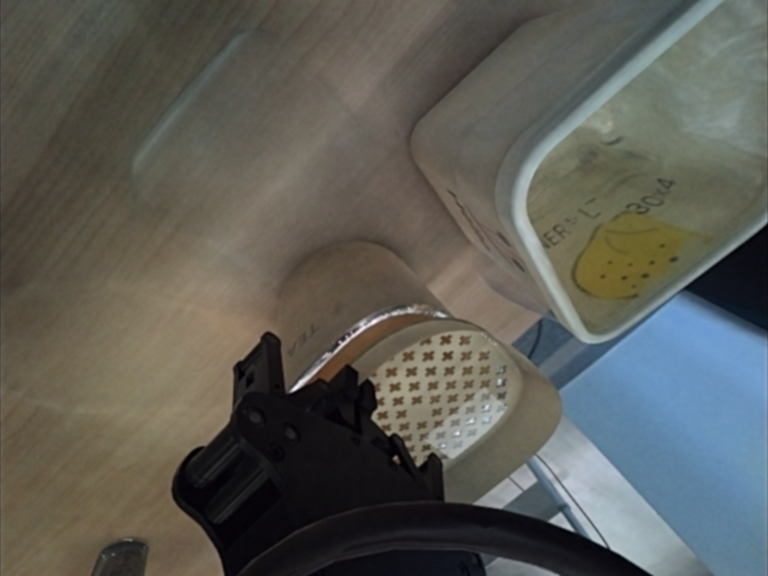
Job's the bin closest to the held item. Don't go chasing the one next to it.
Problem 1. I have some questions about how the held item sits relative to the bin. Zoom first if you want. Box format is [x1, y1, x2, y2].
[250, 140, 670, 560]
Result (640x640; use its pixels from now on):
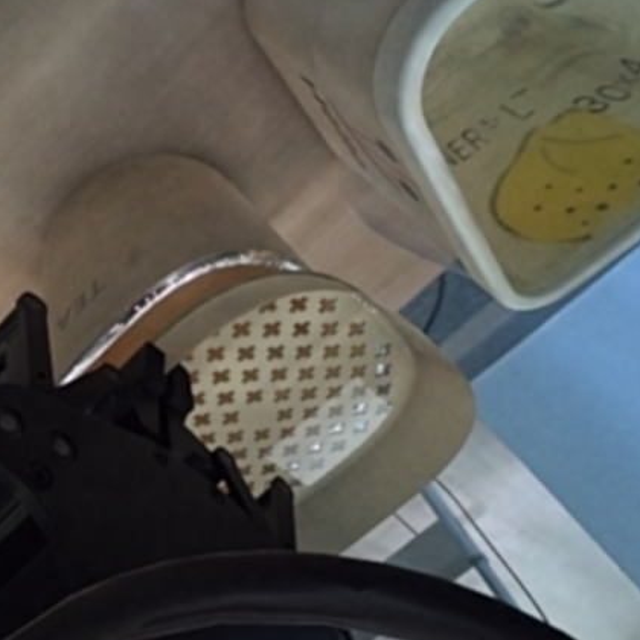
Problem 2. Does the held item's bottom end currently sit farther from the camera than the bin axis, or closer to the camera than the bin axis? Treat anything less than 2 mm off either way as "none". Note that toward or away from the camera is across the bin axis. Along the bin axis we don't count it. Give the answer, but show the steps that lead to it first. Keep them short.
Leading end at (256, 413), bin at (221, 413)
Gap along the axis ≈ 19.5 mm
Pushed straight in, it lands at (238, 376)
Its miss has a component of 25.8 px closer to the camera
Scale that way ≈ 1.52 px/mm
Offset = 25.8 / 1.52 = 17.0 mm
Answer: Closer
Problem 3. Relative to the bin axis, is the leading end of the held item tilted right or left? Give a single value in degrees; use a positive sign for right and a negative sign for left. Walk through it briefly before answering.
Leading end at (256, 413)
20 mm back along its center line: (275, 457)
If it were straight, that would be at (278, 457)
The difference has a component of 2.6 px left
At about 2.85 px/mm, that's 2.6 / 2.85 = 0.9 mm
Its rear end leans asin(0.9 / 20) = 3° that way, so its leading end points right
Answer: 3
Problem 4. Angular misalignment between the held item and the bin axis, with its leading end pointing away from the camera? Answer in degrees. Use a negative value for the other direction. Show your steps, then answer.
If it were straight, the held item would be seen about 55° from end-on
It's seen about 52° from end-on
Its rear end leans 55 - 52 = 3° closer to the camera, so its leading end points farther from the camera
Answer: 3
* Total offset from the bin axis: 21.4 mm
